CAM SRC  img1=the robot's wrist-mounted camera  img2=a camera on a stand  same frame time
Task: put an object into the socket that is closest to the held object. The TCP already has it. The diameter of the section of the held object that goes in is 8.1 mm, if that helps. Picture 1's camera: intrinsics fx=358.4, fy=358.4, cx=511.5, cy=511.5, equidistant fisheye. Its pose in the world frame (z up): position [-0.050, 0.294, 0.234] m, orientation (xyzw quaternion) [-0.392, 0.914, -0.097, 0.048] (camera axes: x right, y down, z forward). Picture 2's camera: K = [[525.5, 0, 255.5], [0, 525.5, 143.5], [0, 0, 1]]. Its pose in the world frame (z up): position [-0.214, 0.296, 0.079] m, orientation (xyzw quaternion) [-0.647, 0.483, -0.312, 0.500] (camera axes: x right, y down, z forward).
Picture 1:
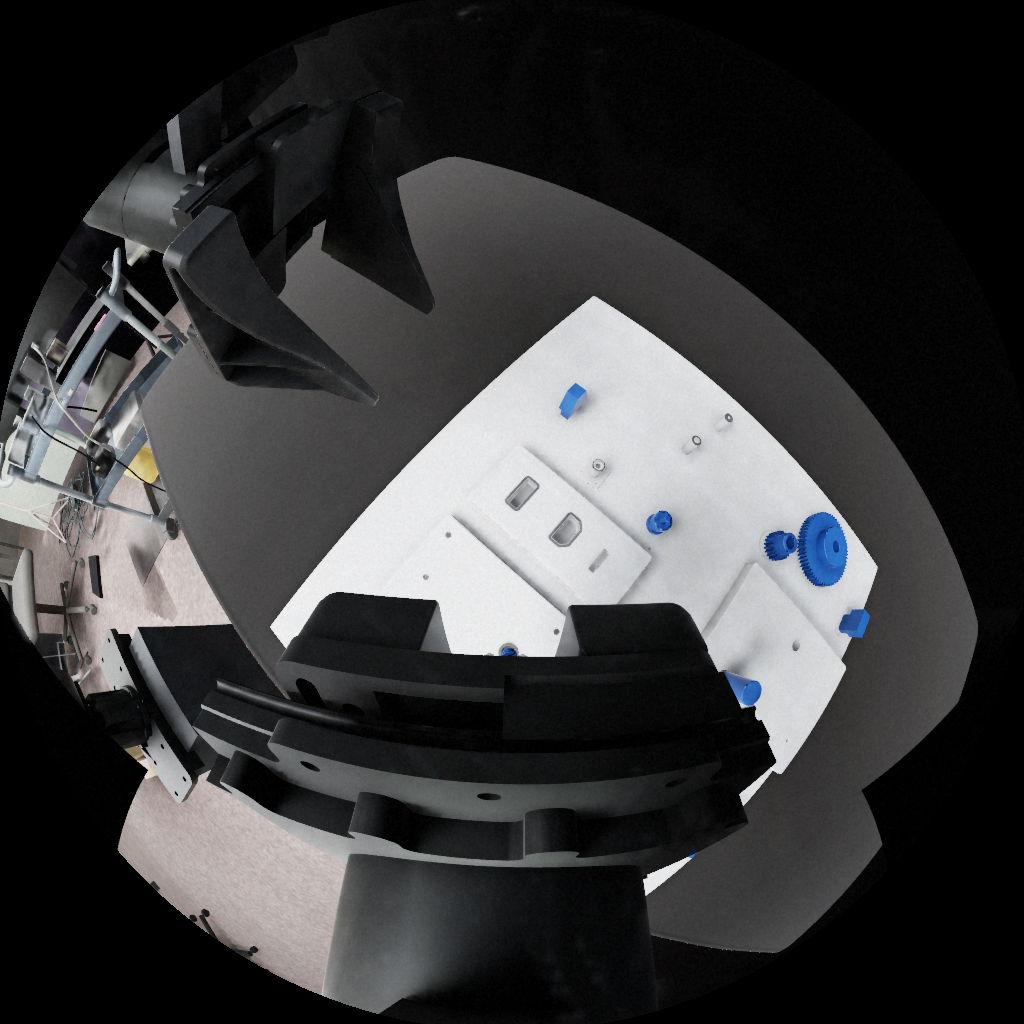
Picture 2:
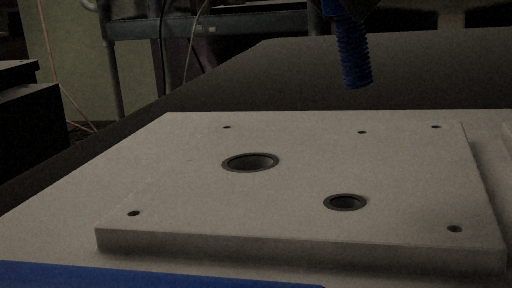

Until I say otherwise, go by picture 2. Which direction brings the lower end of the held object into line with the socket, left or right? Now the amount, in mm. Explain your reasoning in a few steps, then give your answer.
Leading end at (358, 85), socket at (344, 202)
Gap along the axis ≈ 34.0 mm
Pushed straight in, it lands at (361, 199)
Its miss has a component of 16.4 px right
Scale that way ≈ 3.48 px/mm
Offset = 16.4 / 3.48 = 4.7 mm
Answer: left, 4.7 mm
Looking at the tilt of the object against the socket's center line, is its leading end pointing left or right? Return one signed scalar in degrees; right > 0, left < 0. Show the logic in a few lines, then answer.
Leading end at (358, 85)
10 mm back along its center line: (353, 49)
If it were straight, that would be at (358, 48)
The difference has a component of 4.9 px left
At about 3.81 px/mm, that's 4.9 / 3.81 = 1.3 mm
Its rear end leans asin(1.3 / 10) = 7° that way, so its leading end points right
Answer: 7
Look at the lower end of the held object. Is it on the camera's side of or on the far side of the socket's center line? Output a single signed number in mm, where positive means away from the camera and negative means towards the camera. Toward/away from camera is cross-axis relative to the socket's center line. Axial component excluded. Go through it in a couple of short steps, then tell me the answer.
Leading end at (358, 85), socket at (344, 202)
Gap along the axis ≈ 34.0 mm
Pushed straight in, it lands at (361, 199)
Its miss has a component of 2.8 px away from the camera
Scale that way ≈ 1.42 px/mm
Offset = 2.8 / 1.42 = 2.0 mm
Answer: 2.0
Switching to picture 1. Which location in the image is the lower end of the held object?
(509, 654)
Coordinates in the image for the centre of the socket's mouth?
(508, 652)
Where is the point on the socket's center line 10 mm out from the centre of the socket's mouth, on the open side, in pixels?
(508, 655)
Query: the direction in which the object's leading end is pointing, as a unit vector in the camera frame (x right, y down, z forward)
[0.06, 0.09, 0.99]
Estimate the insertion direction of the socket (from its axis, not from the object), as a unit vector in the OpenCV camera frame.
[0.01, 0.21, 0.98]
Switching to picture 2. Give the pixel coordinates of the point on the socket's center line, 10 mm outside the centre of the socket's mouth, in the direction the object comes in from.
(343, 169)
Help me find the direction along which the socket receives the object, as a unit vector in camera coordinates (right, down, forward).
[0.08, 0.95, 0.30]
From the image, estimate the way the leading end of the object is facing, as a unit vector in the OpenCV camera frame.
[0.21, 0.93, 0.31]
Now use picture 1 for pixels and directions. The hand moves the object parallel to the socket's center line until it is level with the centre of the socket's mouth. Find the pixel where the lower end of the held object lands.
(510, 644)
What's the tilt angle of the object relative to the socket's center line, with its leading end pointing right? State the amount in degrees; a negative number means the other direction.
3
